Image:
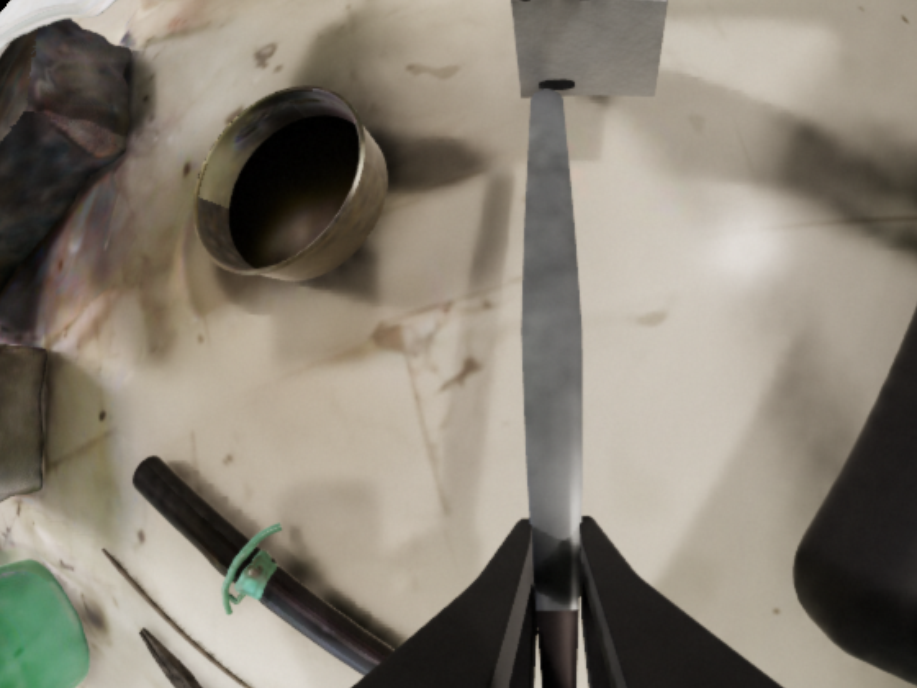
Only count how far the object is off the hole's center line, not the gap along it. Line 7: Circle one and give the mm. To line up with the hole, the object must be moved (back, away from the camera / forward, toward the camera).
Forward, toward the camera, 3 mm
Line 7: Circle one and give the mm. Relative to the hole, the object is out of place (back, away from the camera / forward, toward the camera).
Back, away from the camera, 3 mm
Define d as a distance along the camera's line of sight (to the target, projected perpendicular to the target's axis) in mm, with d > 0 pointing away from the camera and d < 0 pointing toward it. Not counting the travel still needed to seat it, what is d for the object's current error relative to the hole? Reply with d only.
3
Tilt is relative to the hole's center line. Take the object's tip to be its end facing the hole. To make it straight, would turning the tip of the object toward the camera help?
No
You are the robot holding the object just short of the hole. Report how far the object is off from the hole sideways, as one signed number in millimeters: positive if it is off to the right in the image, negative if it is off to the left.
-4 mm
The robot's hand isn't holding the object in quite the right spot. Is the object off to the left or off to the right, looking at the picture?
It's off to the left.
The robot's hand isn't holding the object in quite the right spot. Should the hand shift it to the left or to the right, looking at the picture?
It should shift it to the right.
